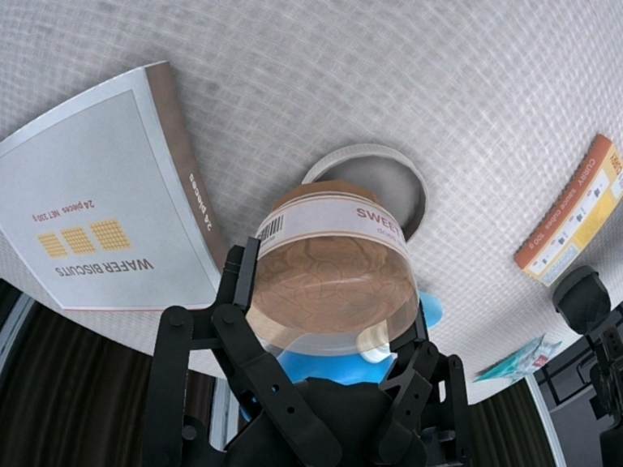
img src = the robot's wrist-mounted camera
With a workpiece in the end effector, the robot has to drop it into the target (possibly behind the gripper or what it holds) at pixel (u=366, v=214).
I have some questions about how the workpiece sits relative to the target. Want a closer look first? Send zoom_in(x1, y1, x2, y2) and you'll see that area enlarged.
zoom_in(140, 60, 510, 430)
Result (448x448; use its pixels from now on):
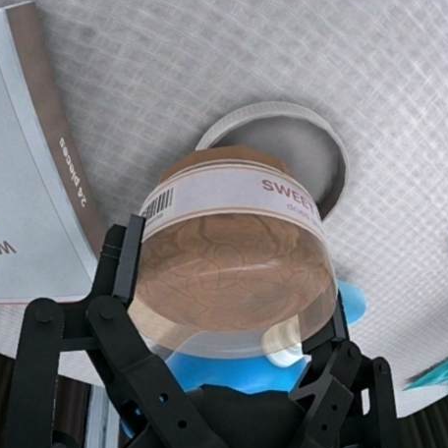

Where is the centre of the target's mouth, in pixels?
(273, 187)

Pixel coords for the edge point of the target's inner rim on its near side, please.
(259, 118)

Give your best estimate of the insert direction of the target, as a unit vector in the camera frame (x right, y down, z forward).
[-0.04, -0.62, 0.78]

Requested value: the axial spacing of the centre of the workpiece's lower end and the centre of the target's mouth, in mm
5.6

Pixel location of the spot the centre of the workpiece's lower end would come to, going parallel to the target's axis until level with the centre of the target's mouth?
(226, 202)

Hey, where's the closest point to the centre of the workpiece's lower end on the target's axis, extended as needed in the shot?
(275, 193)

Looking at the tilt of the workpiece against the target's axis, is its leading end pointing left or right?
Right

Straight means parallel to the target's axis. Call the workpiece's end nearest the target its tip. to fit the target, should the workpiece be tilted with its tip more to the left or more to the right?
left

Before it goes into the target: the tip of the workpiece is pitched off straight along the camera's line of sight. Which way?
Toward the lens

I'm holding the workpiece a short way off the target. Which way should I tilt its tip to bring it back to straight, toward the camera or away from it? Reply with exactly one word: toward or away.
away

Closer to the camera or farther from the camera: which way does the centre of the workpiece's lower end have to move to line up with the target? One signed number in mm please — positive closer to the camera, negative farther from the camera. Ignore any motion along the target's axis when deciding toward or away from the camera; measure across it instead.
2.4

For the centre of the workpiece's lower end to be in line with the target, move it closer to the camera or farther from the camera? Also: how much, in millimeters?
2.4 mm closer

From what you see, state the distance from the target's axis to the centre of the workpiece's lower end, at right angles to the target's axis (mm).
24.9
